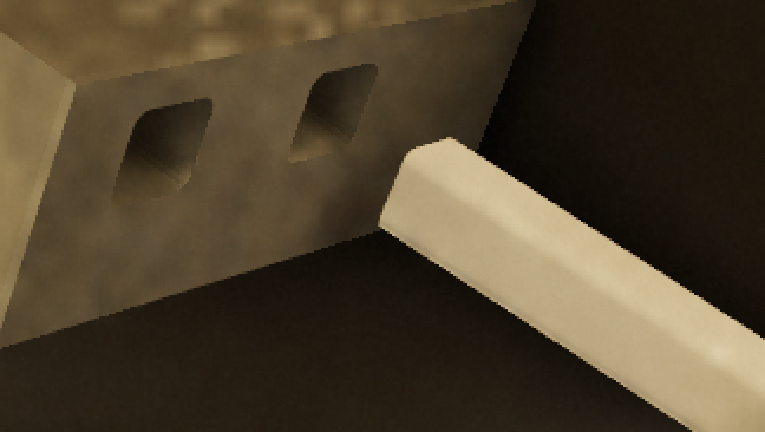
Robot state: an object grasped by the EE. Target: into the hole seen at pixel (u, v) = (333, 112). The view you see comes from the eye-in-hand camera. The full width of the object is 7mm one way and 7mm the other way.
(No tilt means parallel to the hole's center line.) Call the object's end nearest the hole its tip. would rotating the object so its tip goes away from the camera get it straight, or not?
yes

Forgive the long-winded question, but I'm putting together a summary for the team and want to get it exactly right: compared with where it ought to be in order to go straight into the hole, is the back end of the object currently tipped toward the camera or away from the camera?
Away

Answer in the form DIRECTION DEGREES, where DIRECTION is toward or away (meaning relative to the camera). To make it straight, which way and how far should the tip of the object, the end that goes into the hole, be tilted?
away 3

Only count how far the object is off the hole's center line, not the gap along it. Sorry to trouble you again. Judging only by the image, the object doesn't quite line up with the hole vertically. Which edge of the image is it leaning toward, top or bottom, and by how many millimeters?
Bottom, 0.8 mm

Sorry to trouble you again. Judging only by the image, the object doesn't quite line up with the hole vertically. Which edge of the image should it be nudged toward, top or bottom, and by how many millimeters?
Top, 0.8 mm

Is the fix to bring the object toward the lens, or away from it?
Toward the lens, 6.4 mm.
